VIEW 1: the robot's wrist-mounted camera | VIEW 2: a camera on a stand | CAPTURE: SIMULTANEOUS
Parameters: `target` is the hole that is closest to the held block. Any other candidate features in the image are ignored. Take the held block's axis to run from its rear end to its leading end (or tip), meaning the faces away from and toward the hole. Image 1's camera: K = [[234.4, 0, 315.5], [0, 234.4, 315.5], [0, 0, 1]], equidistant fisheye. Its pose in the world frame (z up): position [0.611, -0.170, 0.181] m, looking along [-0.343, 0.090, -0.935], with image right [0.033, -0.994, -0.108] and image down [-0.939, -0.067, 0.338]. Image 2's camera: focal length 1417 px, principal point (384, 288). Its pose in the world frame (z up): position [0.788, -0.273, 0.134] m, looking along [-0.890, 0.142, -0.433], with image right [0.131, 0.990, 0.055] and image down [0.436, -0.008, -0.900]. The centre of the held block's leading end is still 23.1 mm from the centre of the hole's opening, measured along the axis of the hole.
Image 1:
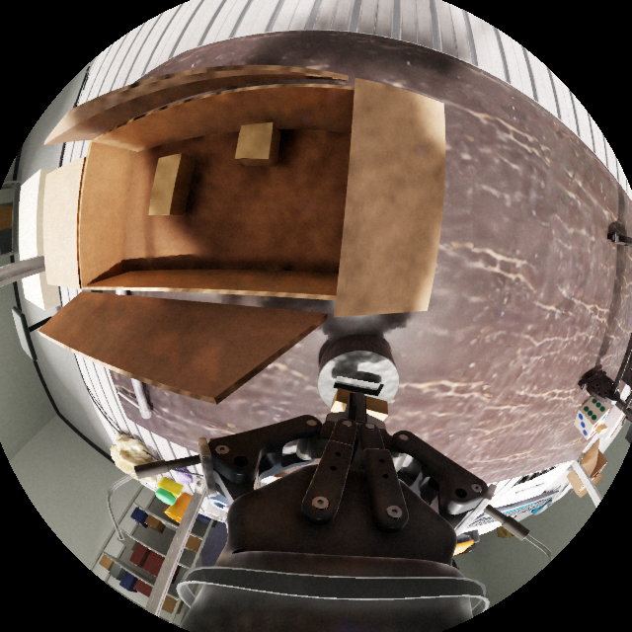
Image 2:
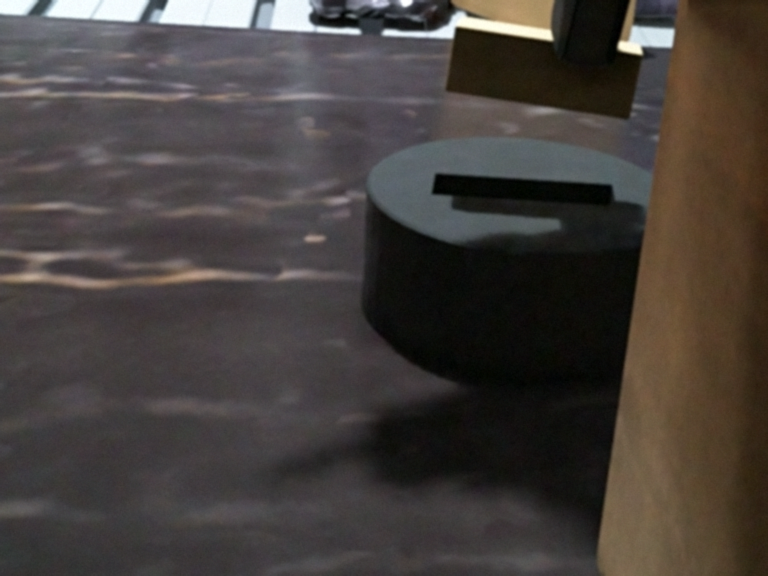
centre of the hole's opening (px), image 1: (358, 386)
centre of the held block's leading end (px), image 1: (360, 399)
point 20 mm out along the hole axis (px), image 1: (359, 401)
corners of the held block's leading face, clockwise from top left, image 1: (337, 387), (387, 401), (381, 411), (333, 397)
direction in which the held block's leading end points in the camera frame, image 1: [0.21, -0.41, 0.89]
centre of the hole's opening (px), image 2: (523, 189)
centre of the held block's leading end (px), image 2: (537, 100)
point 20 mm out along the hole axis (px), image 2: (531, 107)
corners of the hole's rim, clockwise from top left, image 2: (431, 172), (612, 184), (619, 206), (431, 194)
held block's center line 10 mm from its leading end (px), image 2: (545, 56)
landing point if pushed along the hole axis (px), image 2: (527, 195)
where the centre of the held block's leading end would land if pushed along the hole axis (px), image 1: (359, 383)

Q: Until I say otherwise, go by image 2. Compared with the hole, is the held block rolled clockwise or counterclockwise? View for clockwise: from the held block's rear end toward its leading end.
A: clockwise

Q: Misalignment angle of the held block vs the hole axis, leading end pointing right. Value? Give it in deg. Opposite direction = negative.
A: -4

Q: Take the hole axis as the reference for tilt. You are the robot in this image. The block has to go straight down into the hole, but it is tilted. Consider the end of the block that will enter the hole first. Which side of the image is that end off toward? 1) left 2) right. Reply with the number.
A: 1

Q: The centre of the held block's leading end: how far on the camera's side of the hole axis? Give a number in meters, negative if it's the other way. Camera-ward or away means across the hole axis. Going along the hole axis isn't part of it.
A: 0.0036

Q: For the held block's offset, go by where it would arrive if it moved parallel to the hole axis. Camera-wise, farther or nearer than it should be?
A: Nearer

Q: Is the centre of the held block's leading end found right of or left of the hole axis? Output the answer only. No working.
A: right

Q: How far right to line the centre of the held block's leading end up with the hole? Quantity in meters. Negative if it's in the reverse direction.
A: -0.0011

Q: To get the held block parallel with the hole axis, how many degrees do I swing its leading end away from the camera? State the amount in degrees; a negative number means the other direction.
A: 6

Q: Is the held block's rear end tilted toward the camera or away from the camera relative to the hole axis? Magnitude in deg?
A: 6° away

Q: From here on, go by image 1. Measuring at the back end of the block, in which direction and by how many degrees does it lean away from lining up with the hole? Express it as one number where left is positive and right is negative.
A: +6°

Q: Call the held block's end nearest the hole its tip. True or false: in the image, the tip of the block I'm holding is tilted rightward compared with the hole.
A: True

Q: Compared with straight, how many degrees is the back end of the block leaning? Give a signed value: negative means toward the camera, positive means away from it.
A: +4°
